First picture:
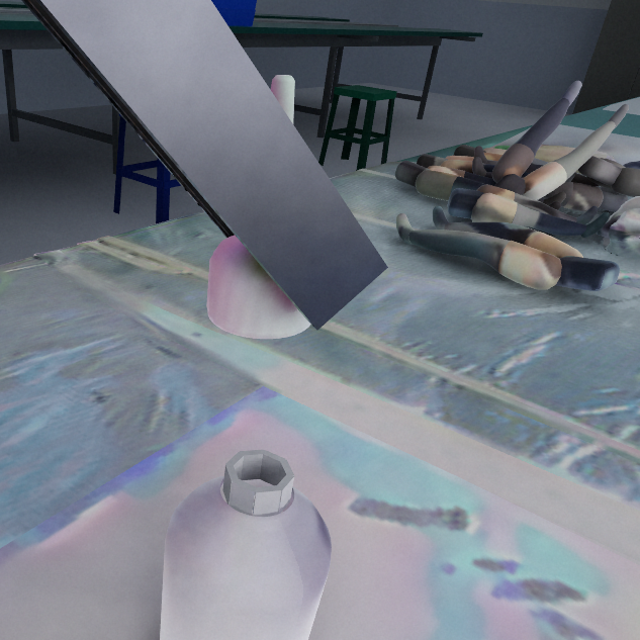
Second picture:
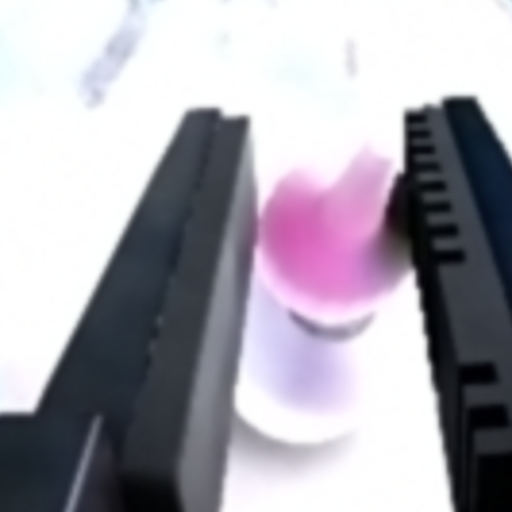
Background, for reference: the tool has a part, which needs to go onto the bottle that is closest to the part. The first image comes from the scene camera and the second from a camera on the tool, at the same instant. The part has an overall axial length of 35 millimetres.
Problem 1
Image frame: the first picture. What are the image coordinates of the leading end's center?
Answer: (259, 316)
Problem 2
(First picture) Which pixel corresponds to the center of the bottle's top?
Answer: (259, 469)
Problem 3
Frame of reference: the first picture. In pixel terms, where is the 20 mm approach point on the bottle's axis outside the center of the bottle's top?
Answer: (272, 376)
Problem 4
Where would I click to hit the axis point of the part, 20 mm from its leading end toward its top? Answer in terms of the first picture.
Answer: (271, 192)
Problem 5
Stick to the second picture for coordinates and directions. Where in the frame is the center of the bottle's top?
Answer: (332, 286)
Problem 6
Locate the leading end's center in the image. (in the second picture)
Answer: (331, 247)
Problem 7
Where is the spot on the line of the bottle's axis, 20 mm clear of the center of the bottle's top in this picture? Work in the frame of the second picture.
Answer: (333, 245)
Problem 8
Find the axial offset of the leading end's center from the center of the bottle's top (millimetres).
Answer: 31
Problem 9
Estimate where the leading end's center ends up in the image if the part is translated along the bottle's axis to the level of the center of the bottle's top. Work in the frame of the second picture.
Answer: (330, 310)
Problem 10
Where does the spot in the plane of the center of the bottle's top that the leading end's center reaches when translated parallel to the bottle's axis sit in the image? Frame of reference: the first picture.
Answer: (241, 470)
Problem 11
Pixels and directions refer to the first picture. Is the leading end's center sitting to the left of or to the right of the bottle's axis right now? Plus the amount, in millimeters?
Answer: 3 mm left
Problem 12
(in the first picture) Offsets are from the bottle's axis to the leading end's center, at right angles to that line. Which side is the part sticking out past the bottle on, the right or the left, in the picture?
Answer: left
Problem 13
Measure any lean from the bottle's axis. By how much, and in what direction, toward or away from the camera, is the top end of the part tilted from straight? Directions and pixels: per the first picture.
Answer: 6.3° toward the camera
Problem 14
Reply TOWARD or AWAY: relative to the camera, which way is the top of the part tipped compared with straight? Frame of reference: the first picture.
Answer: TOWARD
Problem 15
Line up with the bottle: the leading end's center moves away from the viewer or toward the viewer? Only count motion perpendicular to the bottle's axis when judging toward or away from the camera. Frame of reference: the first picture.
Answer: away
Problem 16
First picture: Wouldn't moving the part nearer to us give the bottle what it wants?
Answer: No
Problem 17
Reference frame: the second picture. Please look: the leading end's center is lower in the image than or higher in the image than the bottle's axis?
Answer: lower
